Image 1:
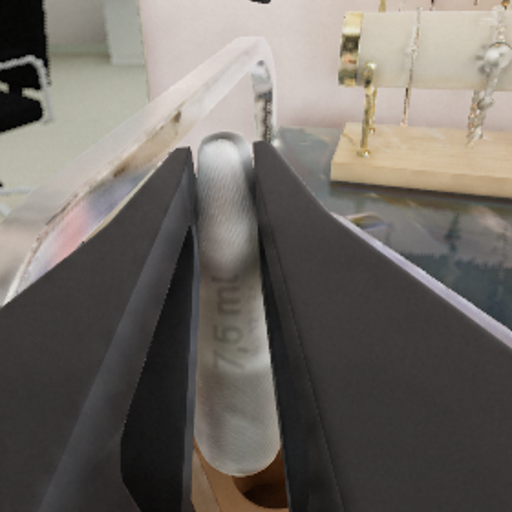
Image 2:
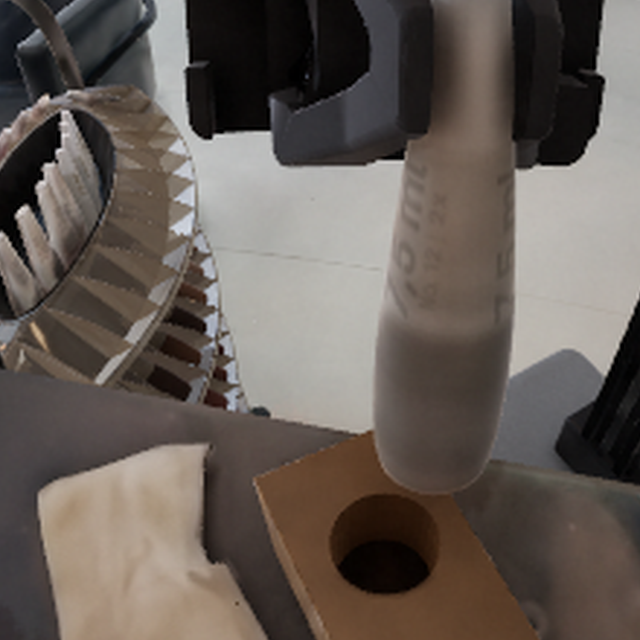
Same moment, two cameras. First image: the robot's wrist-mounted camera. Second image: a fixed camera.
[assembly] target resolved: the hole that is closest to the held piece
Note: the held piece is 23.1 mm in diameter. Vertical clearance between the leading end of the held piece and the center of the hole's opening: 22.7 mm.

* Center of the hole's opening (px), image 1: [272, 468]
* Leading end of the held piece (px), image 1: [239, 439]
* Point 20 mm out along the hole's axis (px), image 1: [272, 421]
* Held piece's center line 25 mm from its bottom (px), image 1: [235, 378]
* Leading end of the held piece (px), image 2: [431, 455]
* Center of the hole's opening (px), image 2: [385, 542]
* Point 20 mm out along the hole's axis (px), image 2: [387, 499]
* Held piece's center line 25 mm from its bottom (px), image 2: [442, 361]
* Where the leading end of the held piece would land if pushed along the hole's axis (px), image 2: [423, 508]
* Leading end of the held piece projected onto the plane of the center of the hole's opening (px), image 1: [241, 493]

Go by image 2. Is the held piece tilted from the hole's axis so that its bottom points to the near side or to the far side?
Near side

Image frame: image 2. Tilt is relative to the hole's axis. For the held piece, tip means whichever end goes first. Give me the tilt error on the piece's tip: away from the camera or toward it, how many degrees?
Toward the camera, 7°

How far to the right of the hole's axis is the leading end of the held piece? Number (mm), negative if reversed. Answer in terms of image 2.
8

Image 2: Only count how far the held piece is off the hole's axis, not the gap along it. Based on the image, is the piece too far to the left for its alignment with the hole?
No

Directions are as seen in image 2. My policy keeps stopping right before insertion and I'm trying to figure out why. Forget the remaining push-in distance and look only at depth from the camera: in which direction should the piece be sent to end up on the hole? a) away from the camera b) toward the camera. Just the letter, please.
b

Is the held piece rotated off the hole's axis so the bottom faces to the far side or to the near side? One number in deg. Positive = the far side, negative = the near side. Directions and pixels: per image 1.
7

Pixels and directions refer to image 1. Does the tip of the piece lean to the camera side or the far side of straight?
It leans to the far side, by 7°.

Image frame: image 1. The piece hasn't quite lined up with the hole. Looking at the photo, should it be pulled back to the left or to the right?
It should be pulled back to the right.

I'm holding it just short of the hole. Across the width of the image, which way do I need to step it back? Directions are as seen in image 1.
To the right.
